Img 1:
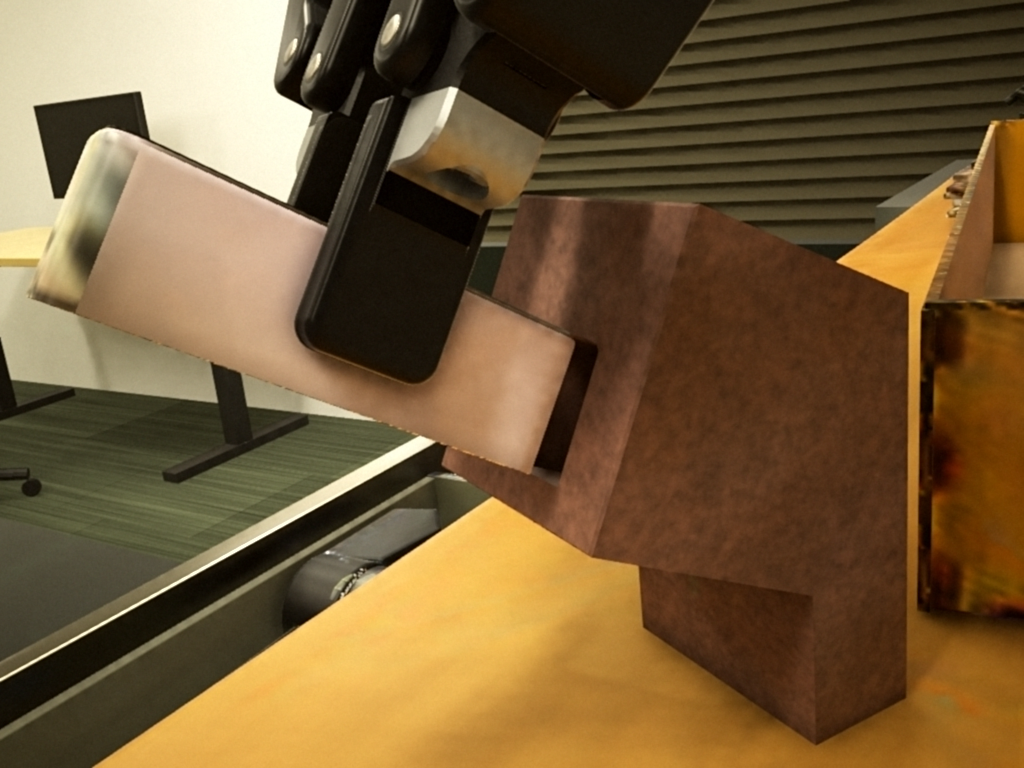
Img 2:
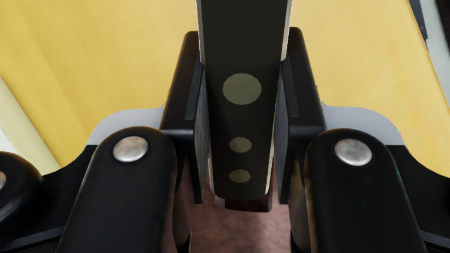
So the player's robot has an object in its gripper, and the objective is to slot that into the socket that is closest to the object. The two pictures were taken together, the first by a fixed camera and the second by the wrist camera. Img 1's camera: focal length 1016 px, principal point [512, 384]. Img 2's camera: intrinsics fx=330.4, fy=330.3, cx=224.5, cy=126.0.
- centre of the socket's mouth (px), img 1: [552, 404]
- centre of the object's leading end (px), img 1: [537, 402]
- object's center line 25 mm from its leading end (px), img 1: [416, 353]
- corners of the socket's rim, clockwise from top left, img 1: [547, 327], [601, 342], [557, 487], [507, 460]
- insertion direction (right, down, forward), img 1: [0.83, 0.22, 0.51]
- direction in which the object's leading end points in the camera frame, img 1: [0.80, 0.33, 0.51]
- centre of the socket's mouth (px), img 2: [245, 180]
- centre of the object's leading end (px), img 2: [239, 170]
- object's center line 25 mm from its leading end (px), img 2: [241, 113]
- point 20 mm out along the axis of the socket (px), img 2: [247, 134]
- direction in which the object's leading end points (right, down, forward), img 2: [0.02, 0.72, 0.69]
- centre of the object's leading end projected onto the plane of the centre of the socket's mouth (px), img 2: [239, 179]
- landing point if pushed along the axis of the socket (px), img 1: [558, 407]
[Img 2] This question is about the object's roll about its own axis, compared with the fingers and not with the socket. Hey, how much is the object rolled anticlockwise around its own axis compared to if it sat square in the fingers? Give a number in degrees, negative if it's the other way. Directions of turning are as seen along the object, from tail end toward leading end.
-0.1
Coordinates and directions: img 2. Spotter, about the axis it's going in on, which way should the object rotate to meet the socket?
Clockwise
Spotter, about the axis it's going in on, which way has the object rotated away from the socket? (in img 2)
Counterclockwise
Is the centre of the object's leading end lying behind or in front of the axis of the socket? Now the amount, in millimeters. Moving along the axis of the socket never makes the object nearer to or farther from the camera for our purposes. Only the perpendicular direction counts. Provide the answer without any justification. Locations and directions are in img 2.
0.3 mm behind
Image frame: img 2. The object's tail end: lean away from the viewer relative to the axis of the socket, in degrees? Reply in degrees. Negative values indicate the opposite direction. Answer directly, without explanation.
-6.2
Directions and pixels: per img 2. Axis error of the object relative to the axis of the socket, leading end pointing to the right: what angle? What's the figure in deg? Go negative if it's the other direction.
0.2
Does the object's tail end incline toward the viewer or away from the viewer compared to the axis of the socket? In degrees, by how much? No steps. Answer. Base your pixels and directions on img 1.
0.2 deg toward
